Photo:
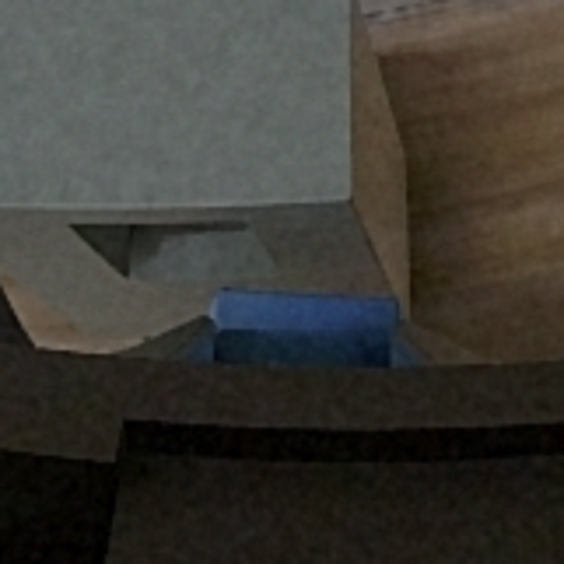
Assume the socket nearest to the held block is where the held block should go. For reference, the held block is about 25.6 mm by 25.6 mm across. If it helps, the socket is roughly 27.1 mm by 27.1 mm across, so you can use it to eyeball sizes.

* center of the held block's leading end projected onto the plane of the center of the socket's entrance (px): (297, 257)
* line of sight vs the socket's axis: 72°
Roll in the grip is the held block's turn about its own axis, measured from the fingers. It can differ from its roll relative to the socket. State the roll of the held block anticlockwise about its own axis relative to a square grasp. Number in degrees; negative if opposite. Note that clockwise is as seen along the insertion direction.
-9
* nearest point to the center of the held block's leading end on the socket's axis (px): (175, 308)
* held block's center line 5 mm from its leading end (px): (295, 344)
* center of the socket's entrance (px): (179, 253)
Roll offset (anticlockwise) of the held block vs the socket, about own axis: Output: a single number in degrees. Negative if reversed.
-20
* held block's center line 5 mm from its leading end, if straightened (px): (295, 344)
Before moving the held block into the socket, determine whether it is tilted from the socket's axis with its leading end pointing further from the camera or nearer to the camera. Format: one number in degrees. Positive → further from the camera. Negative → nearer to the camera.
-2
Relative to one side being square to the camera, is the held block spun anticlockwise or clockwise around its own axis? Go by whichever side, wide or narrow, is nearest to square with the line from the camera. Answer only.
clockwise
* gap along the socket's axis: 9.3 mm
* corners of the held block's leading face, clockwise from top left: (217, 286), (400, 296), (362, 334), (203, 325)
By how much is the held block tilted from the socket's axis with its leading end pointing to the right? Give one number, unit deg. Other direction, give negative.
0
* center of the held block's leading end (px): (295, 313)
